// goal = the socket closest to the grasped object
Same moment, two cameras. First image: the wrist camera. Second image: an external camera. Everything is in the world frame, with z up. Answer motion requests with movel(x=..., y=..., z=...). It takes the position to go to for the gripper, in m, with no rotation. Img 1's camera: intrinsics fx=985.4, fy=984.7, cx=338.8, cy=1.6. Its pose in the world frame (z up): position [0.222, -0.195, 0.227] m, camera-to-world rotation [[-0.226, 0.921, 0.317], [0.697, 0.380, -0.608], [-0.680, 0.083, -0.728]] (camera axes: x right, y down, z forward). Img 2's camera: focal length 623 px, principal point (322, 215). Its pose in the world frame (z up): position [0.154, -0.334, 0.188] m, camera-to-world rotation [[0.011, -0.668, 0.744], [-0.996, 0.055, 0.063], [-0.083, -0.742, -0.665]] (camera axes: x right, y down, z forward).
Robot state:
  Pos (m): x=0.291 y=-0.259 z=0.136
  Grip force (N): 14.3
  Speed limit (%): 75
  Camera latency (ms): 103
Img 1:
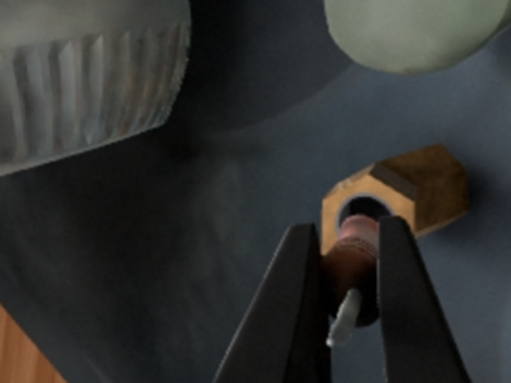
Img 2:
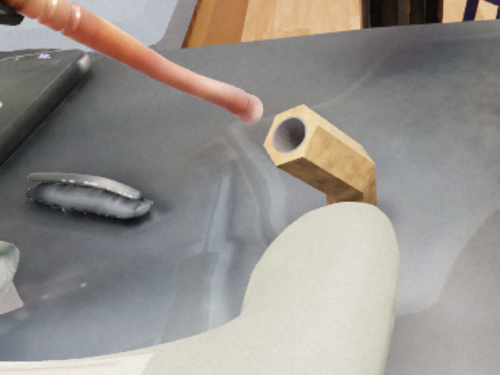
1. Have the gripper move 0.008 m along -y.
movel(x=0.291, y=-0.267, z=0.136)
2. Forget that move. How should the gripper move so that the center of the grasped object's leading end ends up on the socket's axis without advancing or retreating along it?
movel(x=0.291, y=-0.259, z=0.136)
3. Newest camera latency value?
103 ms
